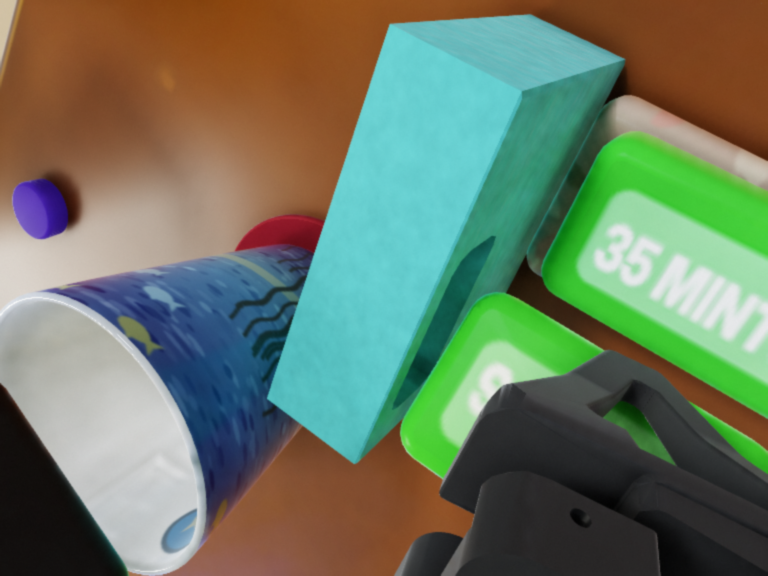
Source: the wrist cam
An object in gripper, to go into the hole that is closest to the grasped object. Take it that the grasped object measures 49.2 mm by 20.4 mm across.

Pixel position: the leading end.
[442, 361]
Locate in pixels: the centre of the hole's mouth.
[442, 325]
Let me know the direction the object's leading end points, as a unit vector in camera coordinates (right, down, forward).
[-0.80, -0.51, 0.30]
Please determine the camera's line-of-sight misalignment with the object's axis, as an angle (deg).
80°
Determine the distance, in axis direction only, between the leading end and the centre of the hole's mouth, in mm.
5 mm
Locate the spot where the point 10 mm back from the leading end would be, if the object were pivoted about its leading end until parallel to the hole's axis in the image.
[473, 382]
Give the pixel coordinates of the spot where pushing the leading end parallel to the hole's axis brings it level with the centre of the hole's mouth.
[426, 350]
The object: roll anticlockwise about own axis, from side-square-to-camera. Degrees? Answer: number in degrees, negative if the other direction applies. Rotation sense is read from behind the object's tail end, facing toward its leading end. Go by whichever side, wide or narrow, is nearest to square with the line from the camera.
8
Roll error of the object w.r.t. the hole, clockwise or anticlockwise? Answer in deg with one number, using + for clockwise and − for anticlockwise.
28
